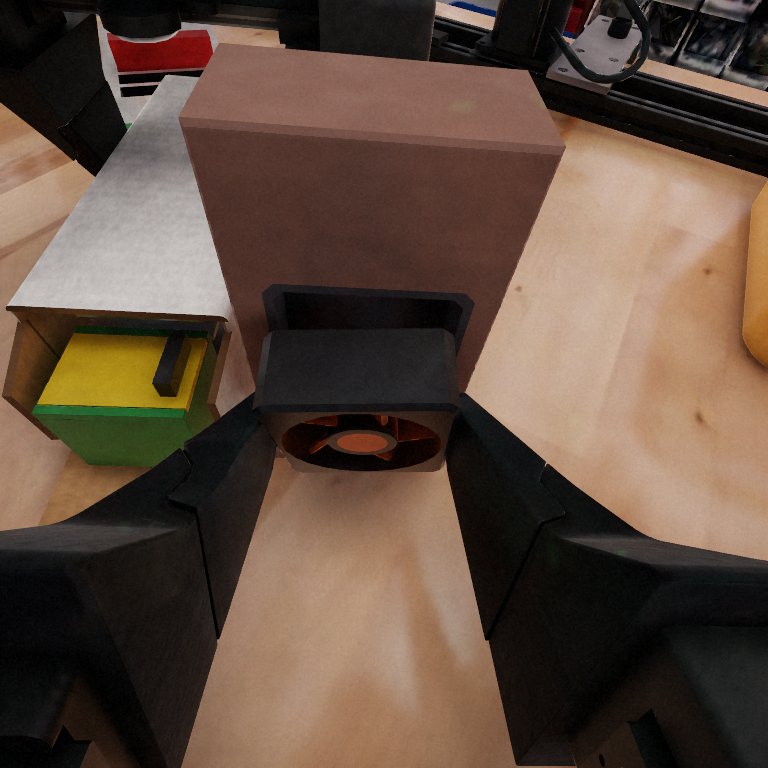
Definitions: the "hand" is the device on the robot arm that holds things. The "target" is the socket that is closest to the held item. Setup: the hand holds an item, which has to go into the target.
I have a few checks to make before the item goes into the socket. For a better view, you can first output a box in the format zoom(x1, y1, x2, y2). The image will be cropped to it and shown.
zoom(200, 220, 540, 560)
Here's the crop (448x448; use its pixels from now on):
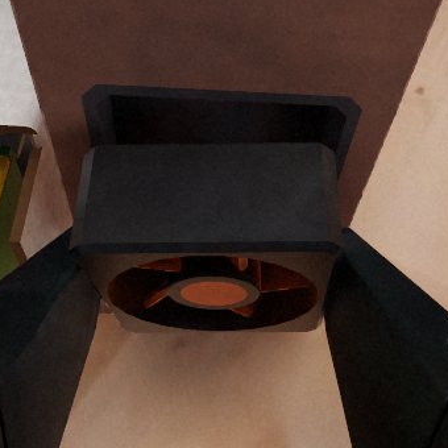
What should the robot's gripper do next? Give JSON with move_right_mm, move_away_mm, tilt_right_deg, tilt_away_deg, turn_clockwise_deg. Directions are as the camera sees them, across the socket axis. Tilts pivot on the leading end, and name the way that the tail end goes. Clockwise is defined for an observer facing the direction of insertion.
{"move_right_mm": 0.3, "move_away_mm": -0.6, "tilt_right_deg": 1, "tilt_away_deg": -7, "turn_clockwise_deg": 6}
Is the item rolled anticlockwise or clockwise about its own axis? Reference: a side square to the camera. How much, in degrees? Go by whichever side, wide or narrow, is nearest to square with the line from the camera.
anticlockwise, 5°
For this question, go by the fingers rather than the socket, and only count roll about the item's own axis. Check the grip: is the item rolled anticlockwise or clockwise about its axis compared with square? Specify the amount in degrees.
anticlockwise, 7°
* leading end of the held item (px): (216, 202)
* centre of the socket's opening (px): (218, 180)
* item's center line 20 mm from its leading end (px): (213, 299)
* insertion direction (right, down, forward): [-0.01, -0.82, 0.58]
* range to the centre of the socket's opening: 11.6 cm
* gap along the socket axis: 5.1 mm
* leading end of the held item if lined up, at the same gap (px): (218, 201)
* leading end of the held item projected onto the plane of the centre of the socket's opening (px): (216, 182)
